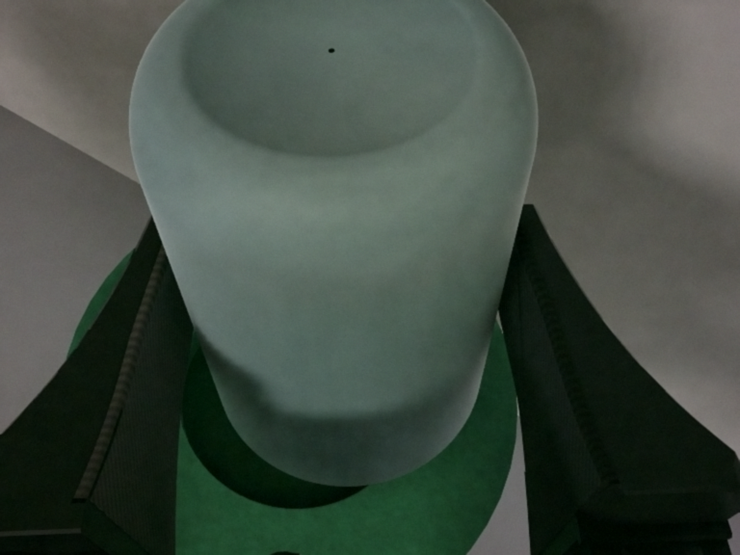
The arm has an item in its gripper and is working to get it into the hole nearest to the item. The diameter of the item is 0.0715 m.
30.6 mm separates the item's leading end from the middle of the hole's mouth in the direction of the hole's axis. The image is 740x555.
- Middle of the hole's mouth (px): x=299, y=384
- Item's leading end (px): x=349, y=356
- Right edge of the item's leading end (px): x=479, y=385
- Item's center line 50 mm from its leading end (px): x=343, y=248
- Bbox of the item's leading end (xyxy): [217, 250, 481, 487]
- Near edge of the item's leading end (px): x=308, y=482
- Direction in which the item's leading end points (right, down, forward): [0.00, 0.55, 0.83]
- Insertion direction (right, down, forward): [-0.15, 0.40, 0.90]
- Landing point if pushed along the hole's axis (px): x=337, y=385
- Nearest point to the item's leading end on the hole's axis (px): x=306, y=355
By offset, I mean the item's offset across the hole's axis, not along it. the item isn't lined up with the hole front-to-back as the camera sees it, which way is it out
back, away from the camera
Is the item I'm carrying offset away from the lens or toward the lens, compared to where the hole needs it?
It's offset away from the lens.
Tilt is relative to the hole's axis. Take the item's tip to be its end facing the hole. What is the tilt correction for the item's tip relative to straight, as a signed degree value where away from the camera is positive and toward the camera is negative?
+7.1°
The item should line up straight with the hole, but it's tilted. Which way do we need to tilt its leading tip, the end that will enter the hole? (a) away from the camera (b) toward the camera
a
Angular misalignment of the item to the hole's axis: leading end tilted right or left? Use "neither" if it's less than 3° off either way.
Right
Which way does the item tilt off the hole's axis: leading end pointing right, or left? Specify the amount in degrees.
Right, 10.9°
